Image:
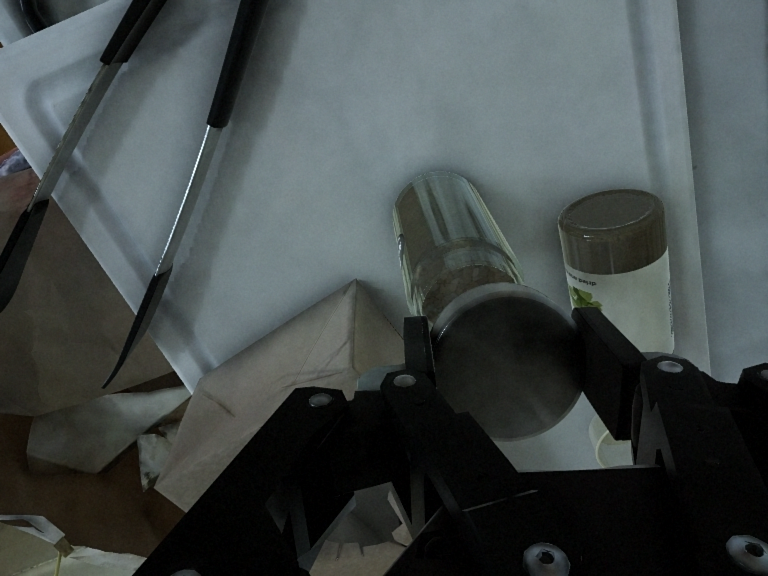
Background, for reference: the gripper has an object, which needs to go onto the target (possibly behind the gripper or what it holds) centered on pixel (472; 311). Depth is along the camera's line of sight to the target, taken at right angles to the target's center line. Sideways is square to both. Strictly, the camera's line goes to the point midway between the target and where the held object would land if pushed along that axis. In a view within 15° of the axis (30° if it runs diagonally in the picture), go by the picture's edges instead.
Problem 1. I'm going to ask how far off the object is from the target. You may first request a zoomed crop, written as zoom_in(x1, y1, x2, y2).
zoom_in(280, 230, 570, 520)
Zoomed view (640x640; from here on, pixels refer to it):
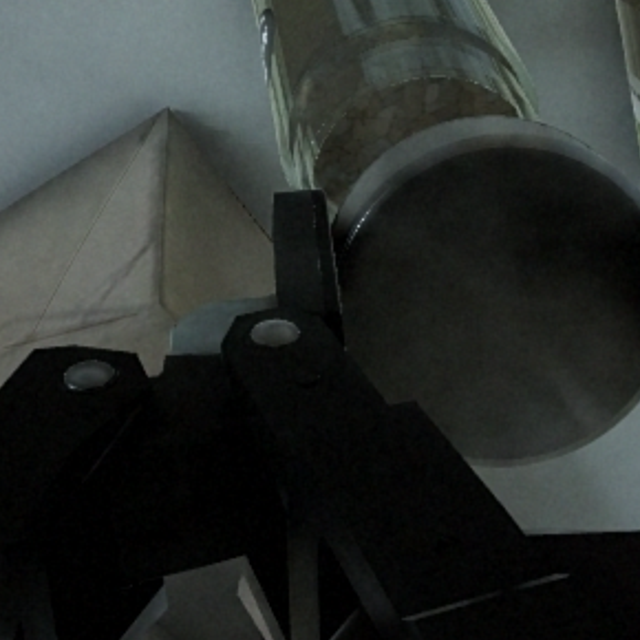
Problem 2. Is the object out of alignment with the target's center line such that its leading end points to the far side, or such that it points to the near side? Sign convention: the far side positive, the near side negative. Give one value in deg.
19
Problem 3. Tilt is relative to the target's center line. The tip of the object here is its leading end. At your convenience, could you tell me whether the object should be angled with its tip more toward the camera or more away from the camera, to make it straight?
Toward
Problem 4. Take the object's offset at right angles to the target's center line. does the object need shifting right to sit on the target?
no
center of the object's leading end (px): (485, 276)
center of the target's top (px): (425, 179)
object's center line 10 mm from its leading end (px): (500, 299)
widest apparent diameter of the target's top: 252 px
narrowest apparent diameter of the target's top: 207 px
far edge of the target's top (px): (461, 273)
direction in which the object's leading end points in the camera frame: [0.01, -0.18, 0.98]
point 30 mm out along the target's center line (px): (468, 296)
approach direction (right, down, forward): [-0.05, -0.49, 0.87]
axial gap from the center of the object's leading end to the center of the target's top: 26 mm
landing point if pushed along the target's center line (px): (445, 175)
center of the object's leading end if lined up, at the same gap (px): (462, 280)
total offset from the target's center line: 3 mm
